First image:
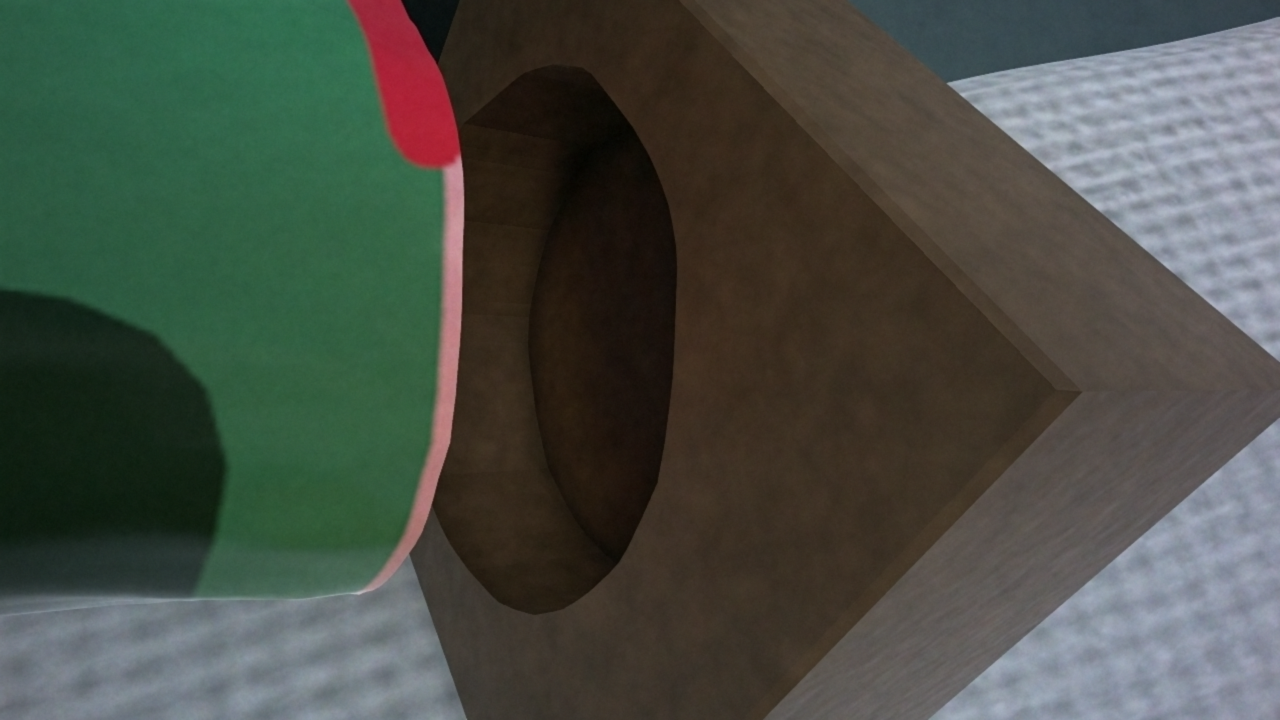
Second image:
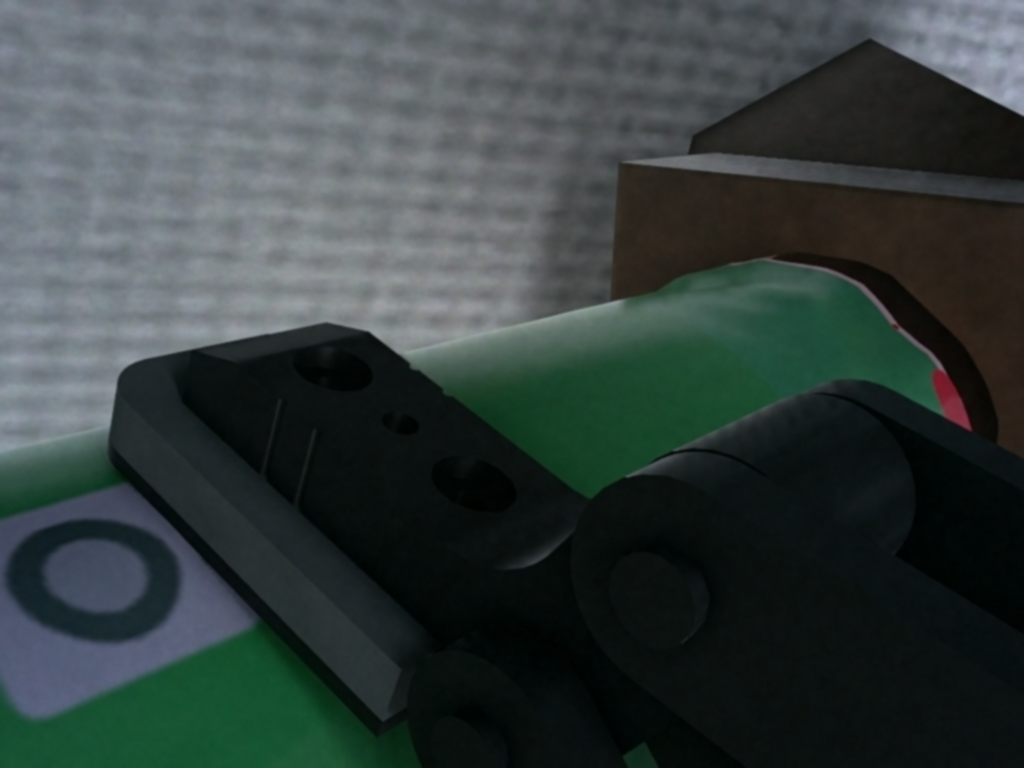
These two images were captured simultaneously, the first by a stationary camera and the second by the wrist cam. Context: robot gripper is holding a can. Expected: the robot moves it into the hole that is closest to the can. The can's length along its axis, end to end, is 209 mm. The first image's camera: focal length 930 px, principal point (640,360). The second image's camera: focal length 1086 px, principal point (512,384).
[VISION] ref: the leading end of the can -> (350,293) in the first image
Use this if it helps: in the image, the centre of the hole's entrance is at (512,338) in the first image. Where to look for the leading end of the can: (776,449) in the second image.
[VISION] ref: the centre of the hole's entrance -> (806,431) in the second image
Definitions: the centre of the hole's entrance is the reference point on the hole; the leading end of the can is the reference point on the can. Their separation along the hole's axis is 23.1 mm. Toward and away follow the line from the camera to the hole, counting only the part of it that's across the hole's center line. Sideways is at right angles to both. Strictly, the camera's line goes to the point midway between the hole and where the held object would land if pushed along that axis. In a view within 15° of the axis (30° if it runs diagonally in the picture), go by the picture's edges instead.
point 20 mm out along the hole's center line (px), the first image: (373,333)
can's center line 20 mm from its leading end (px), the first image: (173,285)
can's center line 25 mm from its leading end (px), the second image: (710,483)
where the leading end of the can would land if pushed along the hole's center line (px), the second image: (825,420)
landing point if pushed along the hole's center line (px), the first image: (513,303)

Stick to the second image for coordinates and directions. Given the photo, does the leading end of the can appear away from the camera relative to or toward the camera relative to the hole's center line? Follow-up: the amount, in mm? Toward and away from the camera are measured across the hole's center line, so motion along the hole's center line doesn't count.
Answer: 4.9 mm toward

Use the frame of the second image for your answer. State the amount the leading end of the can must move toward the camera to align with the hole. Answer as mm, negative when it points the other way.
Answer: -4.9

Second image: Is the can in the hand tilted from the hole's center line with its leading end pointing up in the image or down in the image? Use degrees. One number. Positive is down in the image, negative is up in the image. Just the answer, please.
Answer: 1

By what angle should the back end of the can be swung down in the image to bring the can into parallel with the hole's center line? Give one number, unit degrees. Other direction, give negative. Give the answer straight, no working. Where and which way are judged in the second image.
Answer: 1

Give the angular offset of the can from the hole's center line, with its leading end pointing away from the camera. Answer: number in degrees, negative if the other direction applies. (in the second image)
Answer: -1

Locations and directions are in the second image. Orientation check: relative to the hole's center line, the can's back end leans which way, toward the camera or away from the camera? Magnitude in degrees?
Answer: 1 degree away
